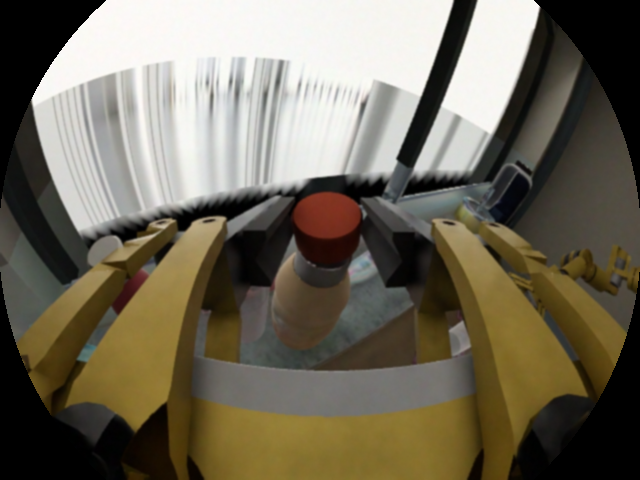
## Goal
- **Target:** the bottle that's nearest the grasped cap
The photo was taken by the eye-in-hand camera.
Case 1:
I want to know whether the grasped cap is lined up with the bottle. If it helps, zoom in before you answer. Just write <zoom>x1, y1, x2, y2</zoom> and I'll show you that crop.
<zoom>260, 200, 360, 300</zoom>
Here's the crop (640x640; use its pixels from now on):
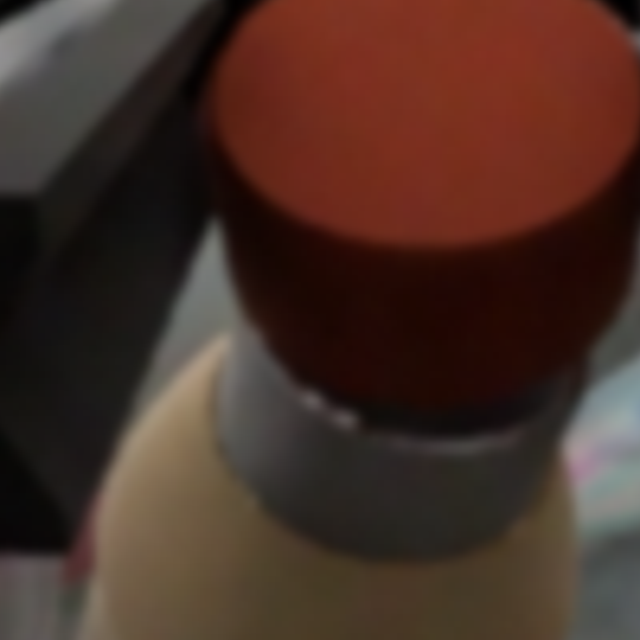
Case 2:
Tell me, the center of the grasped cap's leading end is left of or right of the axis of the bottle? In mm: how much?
left, 1.4 mm
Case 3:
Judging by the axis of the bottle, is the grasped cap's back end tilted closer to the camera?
yes
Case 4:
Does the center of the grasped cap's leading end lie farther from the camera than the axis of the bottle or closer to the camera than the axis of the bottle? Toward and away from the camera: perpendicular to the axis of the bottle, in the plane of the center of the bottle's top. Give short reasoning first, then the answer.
Bottom at (432, 234), bottle at (422, 309)
Gap along the axis ≈ 6.3 mm
Pushed straight on, it lands at (417, 279)
Its miss has a component of 27.3 px farther from the camera
Scale that way ≈ 7.19 px/mm
Offset = 27.3 / 7.19 = 3.8 mm
Final answer: farther
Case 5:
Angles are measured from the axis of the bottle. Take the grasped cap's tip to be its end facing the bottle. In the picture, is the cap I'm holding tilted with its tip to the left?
No
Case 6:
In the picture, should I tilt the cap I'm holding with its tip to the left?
Yes
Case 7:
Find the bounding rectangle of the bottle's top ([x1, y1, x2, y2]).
[238, 183, 598, 459]
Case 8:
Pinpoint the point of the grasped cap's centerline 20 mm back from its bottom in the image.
(429, 81)
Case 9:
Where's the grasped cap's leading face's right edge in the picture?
(637, 273)
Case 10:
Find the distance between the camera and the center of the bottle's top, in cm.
13.8 cm
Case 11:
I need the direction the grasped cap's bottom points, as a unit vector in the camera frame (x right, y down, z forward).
[0.03, 0.64, 0.77]
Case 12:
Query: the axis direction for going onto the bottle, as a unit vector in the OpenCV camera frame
[-0.21, 0.69, 0.69]
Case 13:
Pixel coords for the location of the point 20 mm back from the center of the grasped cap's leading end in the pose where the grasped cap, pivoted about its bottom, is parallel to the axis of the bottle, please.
(485, 73)
